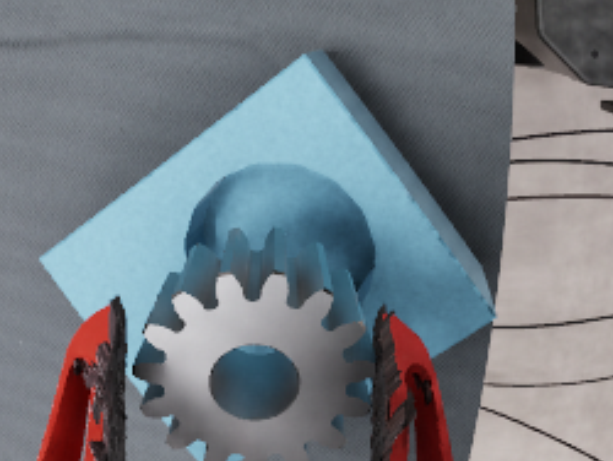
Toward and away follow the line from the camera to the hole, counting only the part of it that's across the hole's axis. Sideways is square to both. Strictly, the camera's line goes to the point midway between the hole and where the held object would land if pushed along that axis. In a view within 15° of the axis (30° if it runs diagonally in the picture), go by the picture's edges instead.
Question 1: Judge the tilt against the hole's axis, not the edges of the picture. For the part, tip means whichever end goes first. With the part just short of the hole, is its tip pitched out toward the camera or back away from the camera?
Back away from the camera
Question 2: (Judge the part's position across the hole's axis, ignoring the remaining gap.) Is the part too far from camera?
Yes
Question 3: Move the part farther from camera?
No
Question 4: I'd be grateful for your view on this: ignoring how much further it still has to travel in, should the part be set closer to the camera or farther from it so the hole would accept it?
closer
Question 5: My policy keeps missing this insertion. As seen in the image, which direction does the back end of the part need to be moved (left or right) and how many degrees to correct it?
Left, 10 degrees
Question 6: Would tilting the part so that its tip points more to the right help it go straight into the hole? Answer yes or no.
yes
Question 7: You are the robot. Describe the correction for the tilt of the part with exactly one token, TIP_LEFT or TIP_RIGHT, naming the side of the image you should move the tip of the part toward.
TIP_RIGHT
